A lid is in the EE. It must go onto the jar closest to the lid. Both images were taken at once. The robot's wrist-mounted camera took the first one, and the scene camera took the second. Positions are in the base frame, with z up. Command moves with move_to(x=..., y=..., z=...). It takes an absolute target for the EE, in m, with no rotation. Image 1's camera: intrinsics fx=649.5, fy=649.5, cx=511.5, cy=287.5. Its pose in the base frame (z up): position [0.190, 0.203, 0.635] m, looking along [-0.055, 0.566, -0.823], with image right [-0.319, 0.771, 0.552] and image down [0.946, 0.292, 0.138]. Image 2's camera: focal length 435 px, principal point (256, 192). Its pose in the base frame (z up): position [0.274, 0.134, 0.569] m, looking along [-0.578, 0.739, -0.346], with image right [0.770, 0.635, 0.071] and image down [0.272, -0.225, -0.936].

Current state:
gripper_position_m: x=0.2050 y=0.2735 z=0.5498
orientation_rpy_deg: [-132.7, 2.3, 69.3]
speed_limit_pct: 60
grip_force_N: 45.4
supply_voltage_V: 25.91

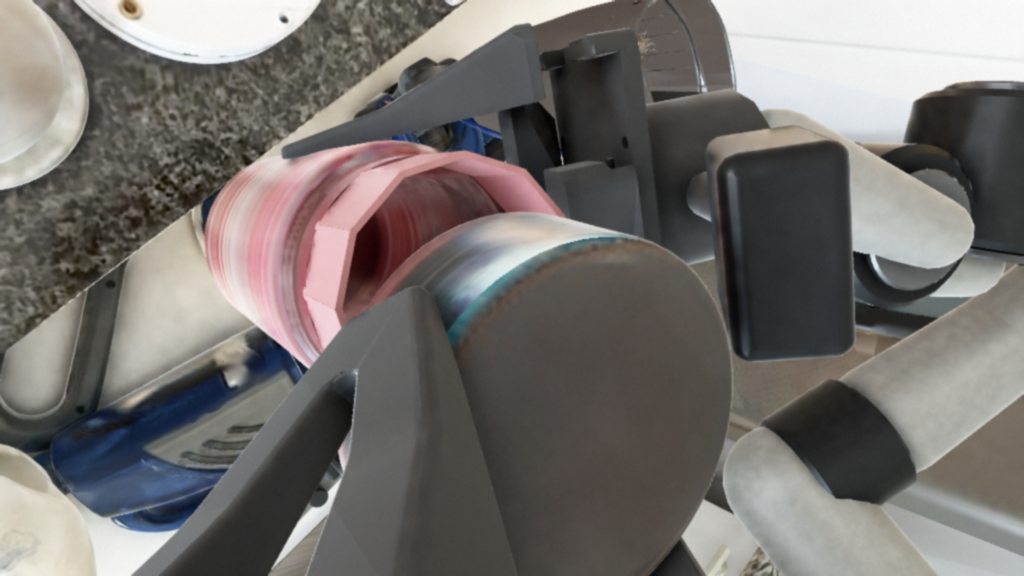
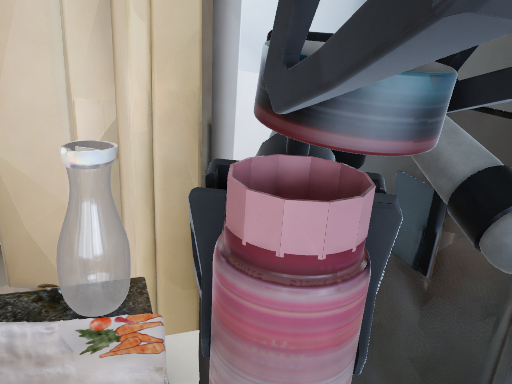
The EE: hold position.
move_to(x=0.2050, y=0.2735, z=0.5498)
